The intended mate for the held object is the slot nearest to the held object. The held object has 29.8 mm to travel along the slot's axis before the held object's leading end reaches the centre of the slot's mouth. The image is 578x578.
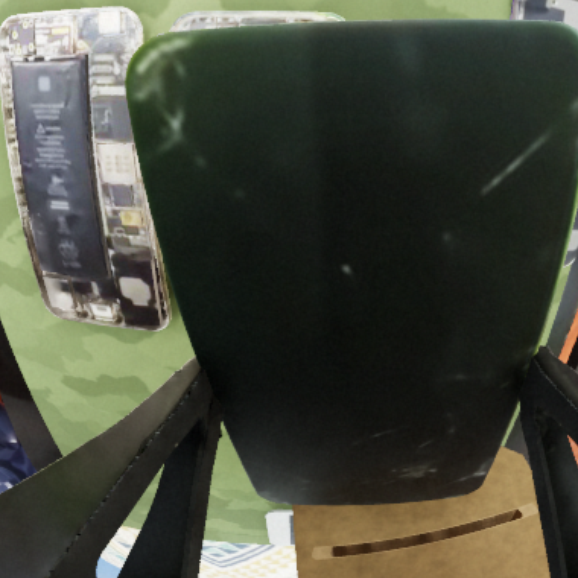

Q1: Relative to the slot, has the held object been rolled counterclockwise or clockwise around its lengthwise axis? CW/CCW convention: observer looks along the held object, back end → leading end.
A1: Clockwise

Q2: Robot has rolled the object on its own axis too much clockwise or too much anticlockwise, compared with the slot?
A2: clockwise

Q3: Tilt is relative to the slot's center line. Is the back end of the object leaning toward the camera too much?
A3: Yes

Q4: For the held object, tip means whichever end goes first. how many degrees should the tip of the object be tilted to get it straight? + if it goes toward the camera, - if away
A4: +6°
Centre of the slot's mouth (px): (430, 537)
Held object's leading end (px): (370, 502)
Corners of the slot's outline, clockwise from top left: (330, 546), (519, 507), (523, 516), (332, 557)
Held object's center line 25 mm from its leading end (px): (370, 474)
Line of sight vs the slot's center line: 24°
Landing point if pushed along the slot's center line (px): (369, 533)
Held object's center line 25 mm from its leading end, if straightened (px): (371, 467)
